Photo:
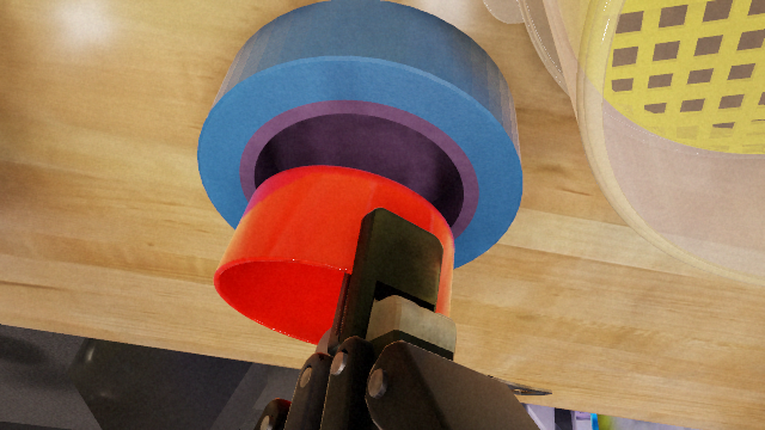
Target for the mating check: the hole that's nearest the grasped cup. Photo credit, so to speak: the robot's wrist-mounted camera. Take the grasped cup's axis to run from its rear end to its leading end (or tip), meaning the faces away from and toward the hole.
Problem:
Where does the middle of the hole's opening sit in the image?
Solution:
[358, 195]
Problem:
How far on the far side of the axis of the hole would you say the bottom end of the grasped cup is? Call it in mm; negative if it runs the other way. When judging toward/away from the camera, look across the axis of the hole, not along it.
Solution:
3.0
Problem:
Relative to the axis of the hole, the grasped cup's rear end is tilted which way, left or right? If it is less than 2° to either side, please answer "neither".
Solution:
Left
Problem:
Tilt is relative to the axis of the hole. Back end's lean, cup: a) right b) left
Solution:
b
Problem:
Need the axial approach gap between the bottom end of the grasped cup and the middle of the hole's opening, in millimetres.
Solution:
8.2
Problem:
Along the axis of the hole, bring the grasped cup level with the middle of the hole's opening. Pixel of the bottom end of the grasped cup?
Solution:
[358, 201]
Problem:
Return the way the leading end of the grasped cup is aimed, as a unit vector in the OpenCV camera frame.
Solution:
[0.20, -0.84, 0.50]
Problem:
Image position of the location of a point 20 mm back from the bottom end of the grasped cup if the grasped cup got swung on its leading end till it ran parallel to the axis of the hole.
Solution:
[347, 268]
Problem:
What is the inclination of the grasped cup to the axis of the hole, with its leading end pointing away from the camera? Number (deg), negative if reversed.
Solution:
-10
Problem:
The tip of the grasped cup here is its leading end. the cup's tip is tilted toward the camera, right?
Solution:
yes
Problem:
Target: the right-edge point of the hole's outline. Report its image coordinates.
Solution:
[460, 212]
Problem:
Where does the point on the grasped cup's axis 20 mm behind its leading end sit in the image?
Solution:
[341, 272]
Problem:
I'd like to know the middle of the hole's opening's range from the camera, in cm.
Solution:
18.6 cm
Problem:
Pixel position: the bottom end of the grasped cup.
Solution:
[355, 219]
